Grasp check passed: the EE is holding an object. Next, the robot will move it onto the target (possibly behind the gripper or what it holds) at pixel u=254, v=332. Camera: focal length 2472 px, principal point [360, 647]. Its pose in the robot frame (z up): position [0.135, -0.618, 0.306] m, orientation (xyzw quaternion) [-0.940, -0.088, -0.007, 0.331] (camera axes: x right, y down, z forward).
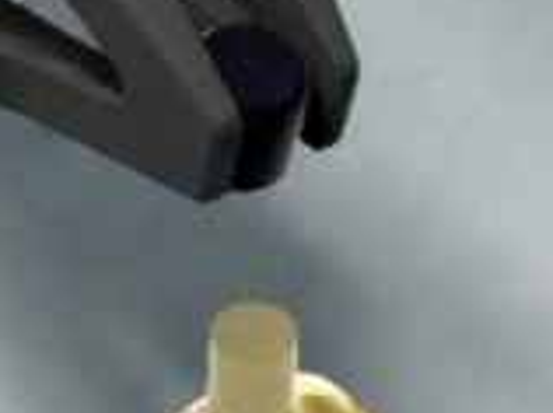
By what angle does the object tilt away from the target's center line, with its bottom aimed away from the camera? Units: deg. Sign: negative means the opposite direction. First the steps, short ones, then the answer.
Bottom at [231, 147]
10 mm back along its center line: [243, 89]
If it were straight, that would be at [234, 81]
The difference has a component of 6.7 px toward the camera
At about 5.43 px/mm, that's 6.7 / 5.43 = 1.2 mm
Its top leans asin(1.2 / 10) = 7° that way, so its bottom points away from the camera
So: 7
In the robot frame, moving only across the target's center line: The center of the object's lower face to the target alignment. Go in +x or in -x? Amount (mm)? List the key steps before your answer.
Move right ≈ 3.9 mm, along [0.99, 0.16, 0.00]
Move away from the camera ≈ -0.8 mm, along [-0.16, 0.99, 0.00]
x: 3.9 × 0.99 + -0.8 × -0.16 = 4.0 mm
So: +x, 4.0 mm
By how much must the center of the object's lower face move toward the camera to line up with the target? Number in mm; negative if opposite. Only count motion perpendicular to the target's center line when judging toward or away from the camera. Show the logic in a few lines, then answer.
Bottom at [231, 147], target at [254, 332]
Gap along the axis ≈ 30.2 mm
Pushed straight on, it lands at [224, 327]
Its miss has a component of 4.3 px away from the camera
Scale that way ≈ 5.37 px/mm
Offset = 4.3 / 5.37 = 0.8 mm
So: 0.8
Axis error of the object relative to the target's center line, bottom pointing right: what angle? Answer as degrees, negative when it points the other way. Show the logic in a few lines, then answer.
Bottom at [231, 147]
10 mm back along its center line: [243, 89]
If it were straight, that would be at [234, 81]
The difference has a component of 9.4 px right
At about 8.48 px/mm, that's 9.4 / 8.48 = 1.1 mm
Its top leans asin(1.1 / 10) = 6° that way, so its bottom points left
So: -6
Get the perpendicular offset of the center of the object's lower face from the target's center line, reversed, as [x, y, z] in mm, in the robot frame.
[4.0, -0.2, 0.0]
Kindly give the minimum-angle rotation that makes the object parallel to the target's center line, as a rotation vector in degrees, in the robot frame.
[-6, -7, 0]
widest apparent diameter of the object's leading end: 126 px
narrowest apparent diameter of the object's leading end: 92 px
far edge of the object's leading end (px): [234, 101]
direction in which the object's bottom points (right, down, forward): [-0.18, 0.51, 0.84]
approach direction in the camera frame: [-0.07, 0.62, 0.78]
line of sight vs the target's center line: 46 deg
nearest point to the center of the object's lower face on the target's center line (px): [263, 153]
